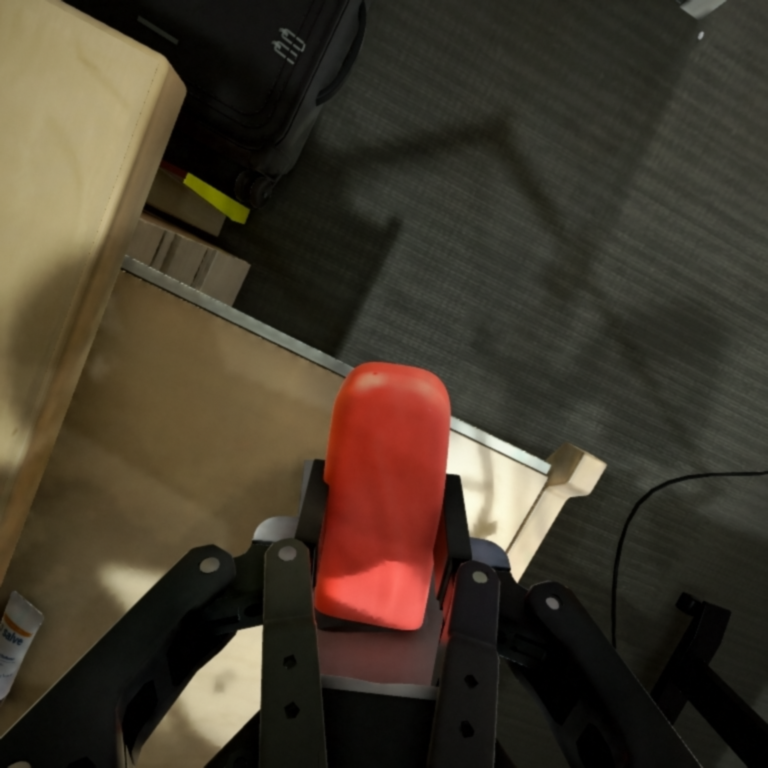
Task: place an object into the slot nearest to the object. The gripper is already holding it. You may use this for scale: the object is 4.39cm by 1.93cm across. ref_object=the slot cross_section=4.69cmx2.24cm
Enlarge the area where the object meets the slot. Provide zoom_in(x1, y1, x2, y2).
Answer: zoom_in(150, 358, 560, 768)
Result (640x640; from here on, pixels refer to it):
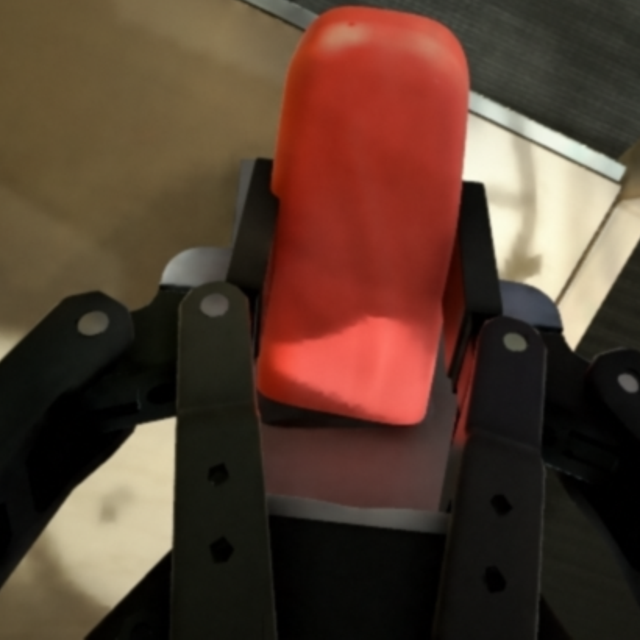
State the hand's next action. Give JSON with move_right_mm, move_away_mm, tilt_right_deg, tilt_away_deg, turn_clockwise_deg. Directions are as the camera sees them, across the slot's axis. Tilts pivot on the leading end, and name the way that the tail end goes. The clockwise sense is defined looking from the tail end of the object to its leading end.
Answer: {"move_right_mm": 0.1, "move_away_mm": 0.2, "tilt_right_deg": 1, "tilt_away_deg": 0, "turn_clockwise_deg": -12}
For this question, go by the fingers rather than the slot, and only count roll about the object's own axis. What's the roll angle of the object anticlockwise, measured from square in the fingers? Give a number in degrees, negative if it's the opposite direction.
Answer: -6
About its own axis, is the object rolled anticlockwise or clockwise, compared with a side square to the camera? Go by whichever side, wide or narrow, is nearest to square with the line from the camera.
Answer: Clockwise
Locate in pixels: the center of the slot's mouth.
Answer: [342, 387]
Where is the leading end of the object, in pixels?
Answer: [343, 381]
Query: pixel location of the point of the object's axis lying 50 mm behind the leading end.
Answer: [359, 238]
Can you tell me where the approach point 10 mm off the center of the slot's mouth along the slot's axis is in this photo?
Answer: [346, 362]
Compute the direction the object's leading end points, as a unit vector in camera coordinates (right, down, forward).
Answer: [-0.09, 0.87, 0.48]
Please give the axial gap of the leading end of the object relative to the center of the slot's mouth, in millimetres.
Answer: 3 mm
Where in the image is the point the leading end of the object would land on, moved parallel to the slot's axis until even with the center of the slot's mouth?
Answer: [342, 388]
